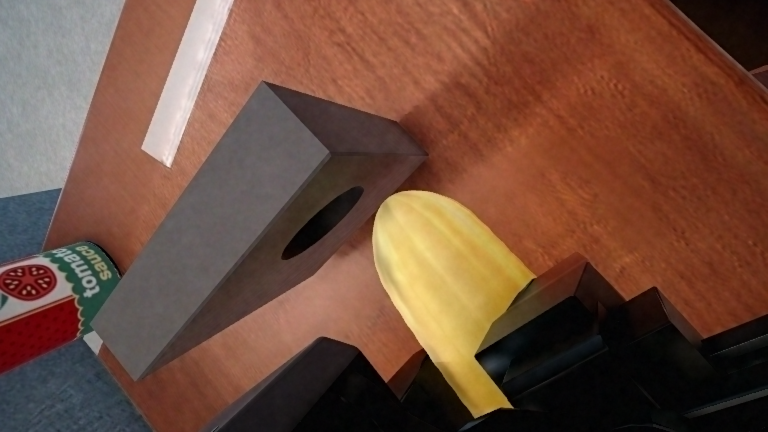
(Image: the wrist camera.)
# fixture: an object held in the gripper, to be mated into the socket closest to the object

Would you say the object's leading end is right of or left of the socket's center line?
Right

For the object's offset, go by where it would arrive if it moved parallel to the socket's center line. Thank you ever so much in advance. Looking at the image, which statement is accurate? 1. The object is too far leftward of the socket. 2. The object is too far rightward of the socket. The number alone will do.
2

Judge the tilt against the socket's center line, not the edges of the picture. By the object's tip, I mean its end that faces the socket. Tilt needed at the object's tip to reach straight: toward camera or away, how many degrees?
Toward, 2°

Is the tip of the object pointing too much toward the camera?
No

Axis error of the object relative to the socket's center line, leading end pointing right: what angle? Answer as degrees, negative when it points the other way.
3

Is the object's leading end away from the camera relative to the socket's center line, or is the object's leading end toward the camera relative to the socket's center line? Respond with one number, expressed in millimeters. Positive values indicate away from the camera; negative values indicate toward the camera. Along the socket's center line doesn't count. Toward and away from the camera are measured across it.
-15

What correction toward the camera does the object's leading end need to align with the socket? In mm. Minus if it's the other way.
-15

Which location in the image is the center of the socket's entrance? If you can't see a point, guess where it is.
(324, 223)

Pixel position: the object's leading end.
(386, 199)

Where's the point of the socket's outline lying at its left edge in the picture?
(284, 260)

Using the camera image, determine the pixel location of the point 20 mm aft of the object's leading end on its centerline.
(442, 264)

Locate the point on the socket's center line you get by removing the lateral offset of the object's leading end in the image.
(346, 247)

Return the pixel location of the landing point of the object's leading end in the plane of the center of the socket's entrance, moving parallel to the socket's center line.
(361, 172)
